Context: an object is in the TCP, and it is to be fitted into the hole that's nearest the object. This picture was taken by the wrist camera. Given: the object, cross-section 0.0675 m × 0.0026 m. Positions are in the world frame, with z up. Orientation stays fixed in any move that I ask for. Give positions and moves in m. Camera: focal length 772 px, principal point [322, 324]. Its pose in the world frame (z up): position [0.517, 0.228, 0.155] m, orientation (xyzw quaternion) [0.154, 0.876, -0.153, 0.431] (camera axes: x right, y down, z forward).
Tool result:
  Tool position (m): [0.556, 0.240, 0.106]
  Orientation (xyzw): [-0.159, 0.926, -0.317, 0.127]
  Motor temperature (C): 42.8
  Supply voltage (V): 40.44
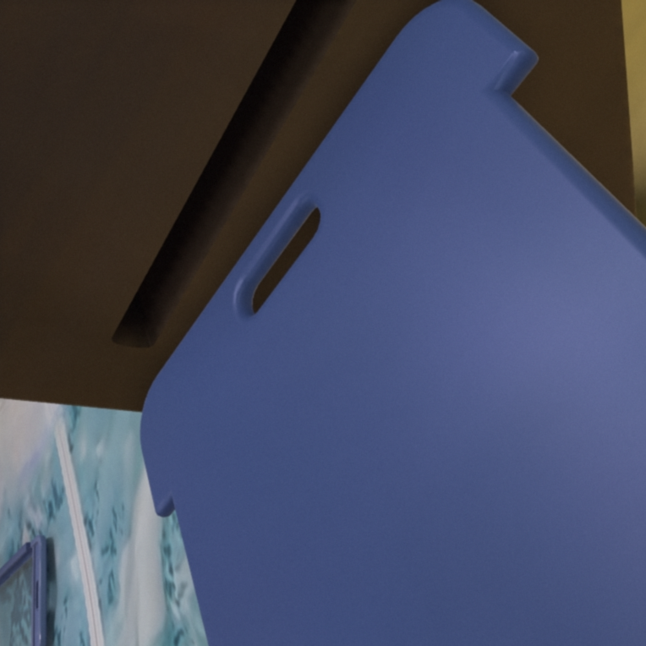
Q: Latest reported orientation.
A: [-0.159, 0.926, -0.317, 0.127]
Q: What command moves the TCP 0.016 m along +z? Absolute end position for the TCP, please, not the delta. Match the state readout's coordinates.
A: [0.556, 0.240, 0.122]
